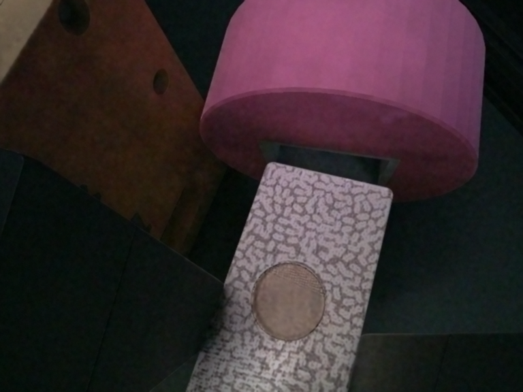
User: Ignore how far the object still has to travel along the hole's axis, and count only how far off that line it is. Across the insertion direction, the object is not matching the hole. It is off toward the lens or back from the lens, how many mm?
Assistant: Toward the lens, 5 mm.

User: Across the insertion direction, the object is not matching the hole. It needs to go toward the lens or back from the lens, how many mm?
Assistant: Back from the lens, 5 mm.

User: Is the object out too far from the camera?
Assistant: No

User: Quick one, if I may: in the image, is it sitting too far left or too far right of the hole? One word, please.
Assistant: right

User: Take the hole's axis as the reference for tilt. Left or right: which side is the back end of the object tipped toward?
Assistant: Left

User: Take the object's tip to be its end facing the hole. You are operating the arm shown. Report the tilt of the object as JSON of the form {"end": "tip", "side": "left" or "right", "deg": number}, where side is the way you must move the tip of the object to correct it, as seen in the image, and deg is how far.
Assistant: {"end": "tip", "side": "left", "deg": 6}

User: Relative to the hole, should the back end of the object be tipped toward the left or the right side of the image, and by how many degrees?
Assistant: Toward the right side, 6 degrees

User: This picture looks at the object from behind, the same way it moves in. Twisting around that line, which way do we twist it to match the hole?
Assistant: Clockwise.

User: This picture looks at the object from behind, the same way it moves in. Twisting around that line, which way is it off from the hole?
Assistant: Counterclockwise.

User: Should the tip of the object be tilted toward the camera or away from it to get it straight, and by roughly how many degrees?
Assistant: Toward the camera, 4°
